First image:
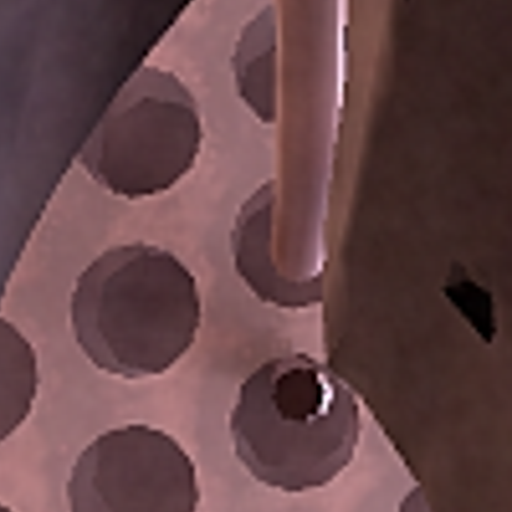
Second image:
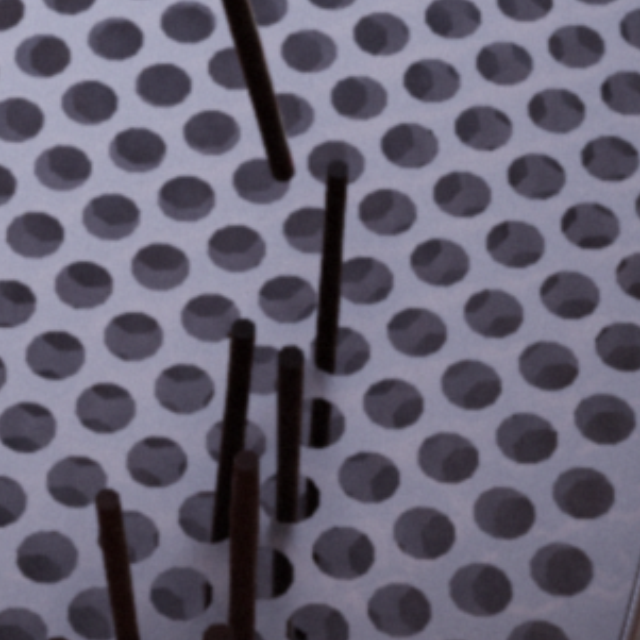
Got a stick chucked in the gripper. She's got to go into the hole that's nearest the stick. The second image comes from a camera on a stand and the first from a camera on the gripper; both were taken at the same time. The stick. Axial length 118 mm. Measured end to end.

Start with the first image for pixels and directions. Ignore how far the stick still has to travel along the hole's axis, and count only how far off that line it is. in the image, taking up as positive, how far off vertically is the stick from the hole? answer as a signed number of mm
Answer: -2 mm

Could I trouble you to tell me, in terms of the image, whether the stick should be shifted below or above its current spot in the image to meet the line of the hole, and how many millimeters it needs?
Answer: Above, 2 mm

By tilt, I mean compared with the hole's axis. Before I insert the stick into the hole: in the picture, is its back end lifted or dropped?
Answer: Lifted
